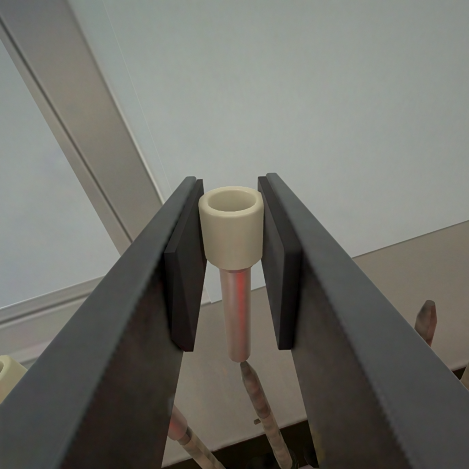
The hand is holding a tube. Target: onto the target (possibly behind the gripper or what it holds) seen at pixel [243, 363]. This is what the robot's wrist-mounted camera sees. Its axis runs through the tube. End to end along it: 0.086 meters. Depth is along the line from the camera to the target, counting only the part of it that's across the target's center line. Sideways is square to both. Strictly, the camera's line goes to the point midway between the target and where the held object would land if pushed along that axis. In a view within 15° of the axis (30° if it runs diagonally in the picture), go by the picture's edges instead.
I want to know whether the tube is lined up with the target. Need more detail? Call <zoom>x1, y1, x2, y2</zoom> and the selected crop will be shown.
<zoom>190, 300, 290, 400</zoom>
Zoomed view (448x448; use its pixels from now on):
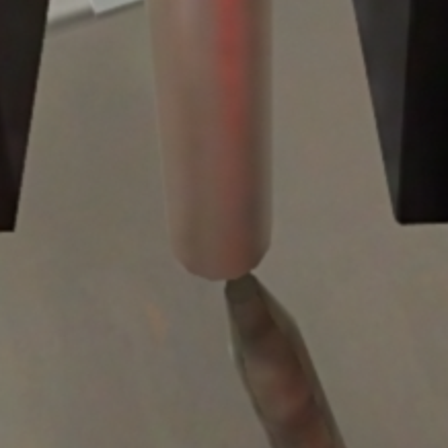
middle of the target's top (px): (241, 287)
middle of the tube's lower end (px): (219, 228)
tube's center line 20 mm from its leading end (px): (214, 122)
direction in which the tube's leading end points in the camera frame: [0.04, 0.83, 0.56]
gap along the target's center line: 5.6 mm
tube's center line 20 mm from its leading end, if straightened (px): (173, 119)
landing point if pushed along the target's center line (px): (231, 256)
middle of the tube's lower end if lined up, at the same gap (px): (229, 259)
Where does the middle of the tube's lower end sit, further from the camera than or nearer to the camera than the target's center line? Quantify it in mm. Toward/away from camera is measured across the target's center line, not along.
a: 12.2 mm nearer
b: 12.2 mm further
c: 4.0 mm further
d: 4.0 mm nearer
c
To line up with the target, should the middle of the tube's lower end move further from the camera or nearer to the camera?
nearer
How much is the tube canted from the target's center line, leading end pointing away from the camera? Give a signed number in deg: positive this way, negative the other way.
+7
